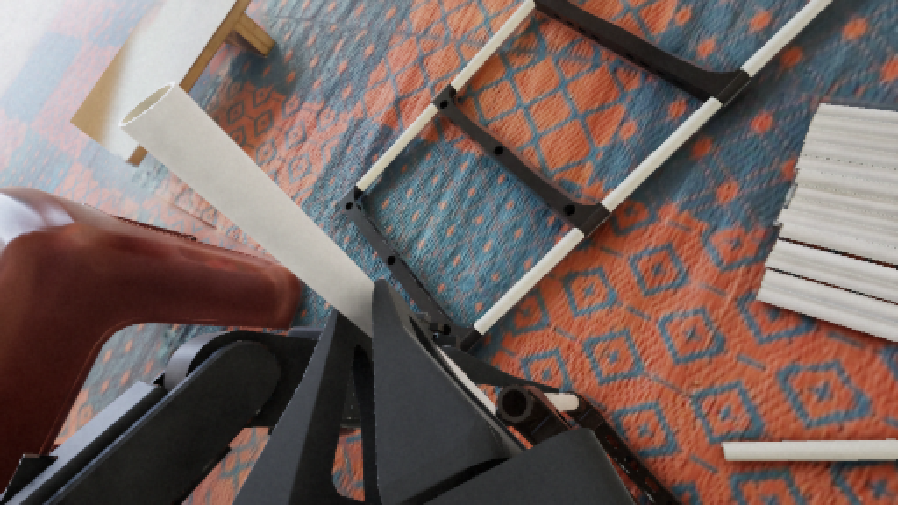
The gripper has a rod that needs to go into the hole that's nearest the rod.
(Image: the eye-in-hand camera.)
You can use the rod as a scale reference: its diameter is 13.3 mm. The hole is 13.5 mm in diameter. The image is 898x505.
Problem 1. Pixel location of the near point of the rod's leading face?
(495, 411)
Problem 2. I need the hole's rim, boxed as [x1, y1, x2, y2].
[502, 389, 527, 416]
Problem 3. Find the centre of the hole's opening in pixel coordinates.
(514, 403)
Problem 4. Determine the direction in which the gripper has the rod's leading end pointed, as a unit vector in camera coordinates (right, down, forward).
[0.42, 0.60, 0.68]
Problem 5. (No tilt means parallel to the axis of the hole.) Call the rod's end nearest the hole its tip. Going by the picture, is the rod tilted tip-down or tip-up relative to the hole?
tip-down
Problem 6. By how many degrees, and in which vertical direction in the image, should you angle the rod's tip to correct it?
19° up
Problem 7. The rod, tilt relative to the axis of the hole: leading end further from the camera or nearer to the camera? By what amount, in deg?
Nearer, 1°
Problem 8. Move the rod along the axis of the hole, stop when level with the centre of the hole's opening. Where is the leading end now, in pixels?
(499, 411)
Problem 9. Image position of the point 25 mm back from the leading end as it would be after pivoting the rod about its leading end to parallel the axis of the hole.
(462, 413)
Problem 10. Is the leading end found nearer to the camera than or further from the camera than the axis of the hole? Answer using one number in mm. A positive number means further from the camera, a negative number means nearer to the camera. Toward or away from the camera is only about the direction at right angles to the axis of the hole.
+8.7
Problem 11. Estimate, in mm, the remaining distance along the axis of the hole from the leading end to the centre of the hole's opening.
Unclear at this size: probably 22 to 47 mm. A closer look would help.
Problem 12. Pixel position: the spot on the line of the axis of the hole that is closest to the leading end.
(499, 403)
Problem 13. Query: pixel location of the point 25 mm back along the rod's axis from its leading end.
(461, 392)
